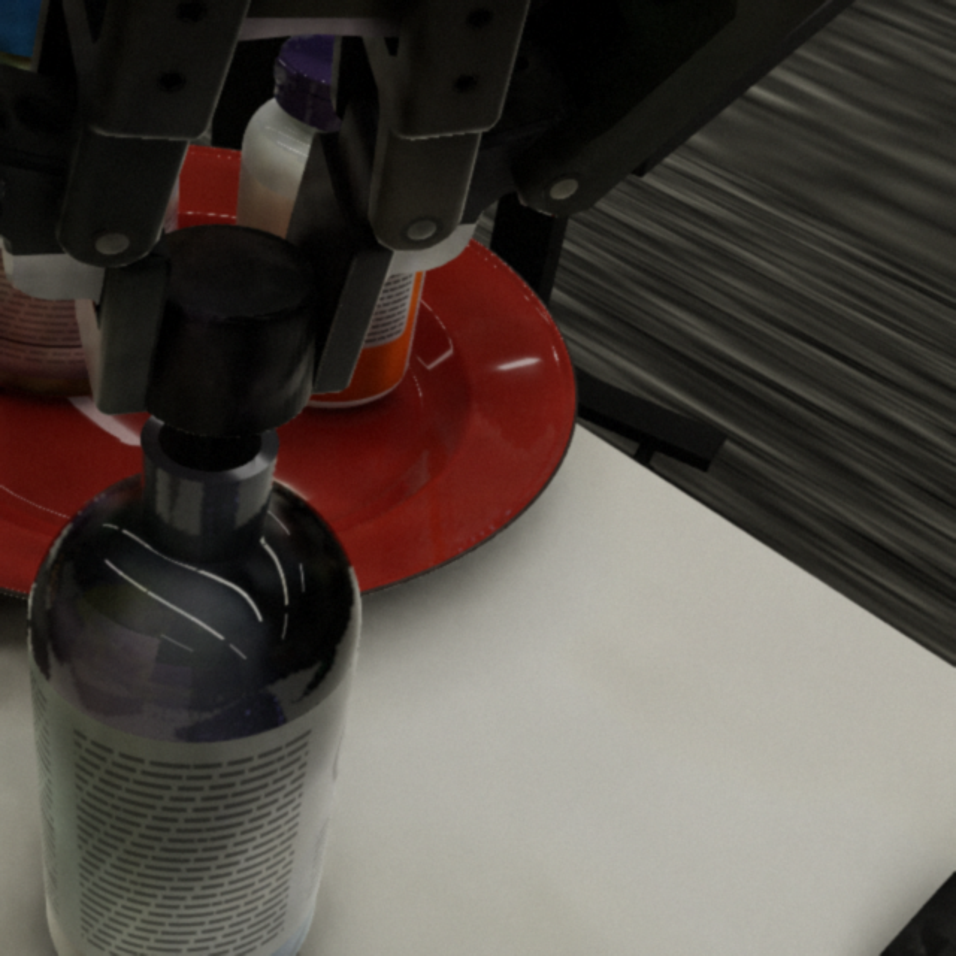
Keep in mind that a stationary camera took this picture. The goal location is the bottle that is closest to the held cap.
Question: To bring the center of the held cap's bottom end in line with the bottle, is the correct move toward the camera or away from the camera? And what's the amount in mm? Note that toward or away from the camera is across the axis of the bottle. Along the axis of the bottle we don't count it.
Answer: away, 6 mm
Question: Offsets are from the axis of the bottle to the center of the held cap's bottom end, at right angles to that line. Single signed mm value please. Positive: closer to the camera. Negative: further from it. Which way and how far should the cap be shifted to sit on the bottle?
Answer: -6
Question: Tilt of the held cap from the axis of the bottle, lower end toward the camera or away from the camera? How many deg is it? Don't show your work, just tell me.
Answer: away, 1°
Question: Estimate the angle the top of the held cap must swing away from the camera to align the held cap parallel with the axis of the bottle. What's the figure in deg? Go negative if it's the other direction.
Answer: 1
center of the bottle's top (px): (210, 439)
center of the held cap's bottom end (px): (222, 383)
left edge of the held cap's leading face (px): (131, 377)
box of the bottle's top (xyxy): [140, 397, 279, 482]
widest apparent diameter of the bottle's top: 138 px
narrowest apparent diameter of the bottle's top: 84 px
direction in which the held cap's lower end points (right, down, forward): [-0.16, 0.75, 0.64]
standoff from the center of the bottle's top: 16 mm
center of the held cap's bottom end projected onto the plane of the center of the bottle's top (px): (217, 463)
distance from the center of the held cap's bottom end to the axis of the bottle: 6 mm
